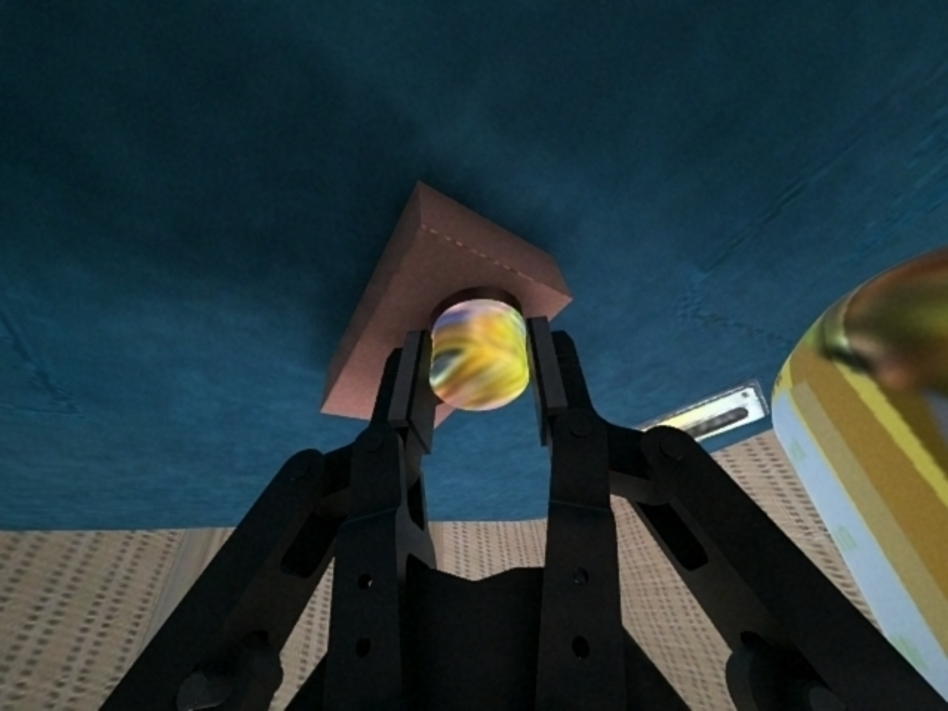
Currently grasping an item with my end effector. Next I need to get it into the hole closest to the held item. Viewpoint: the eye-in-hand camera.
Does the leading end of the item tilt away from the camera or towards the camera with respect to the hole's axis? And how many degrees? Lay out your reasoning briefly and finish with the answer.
Leading end at (478, 335)
20 mm back along its center line: (479, 377)
If it were straight, that would be at (487, 379)
The difference has a component of 2.6 px towards the camera
At about 1.65 px/mm, that's 2.6 / 1.65 = 1.6 mm
Its rear end leans asin(1.6 / 20) = 5° that way, so its leading end points away from the camera
Answer: Away, 5°
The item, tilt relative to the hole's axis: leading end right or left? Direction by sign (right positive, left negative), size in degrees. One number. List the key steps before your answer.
Leading end at (478, 335)
20 mm back along its center line: (479, 377)
If it were straight, that would be at (487, 379)
The difference has a component of 7.1 px left
At about 2.98 px/mm, that's 7.1 / 2.98 = 2.4 mm
Its rear end leans asin(2.4 / 20) = 7° that way, so its leading end points right
Answer: +7
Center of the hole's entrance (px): (475, 323)
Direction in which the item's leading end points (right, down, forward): [-0.01, -0.75, 0.67]
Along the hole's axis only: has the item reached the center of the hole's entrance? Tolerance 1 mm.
No
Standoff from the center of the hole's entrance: 6.0 mm
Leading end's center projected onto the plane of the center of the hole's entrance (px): (476, 323)
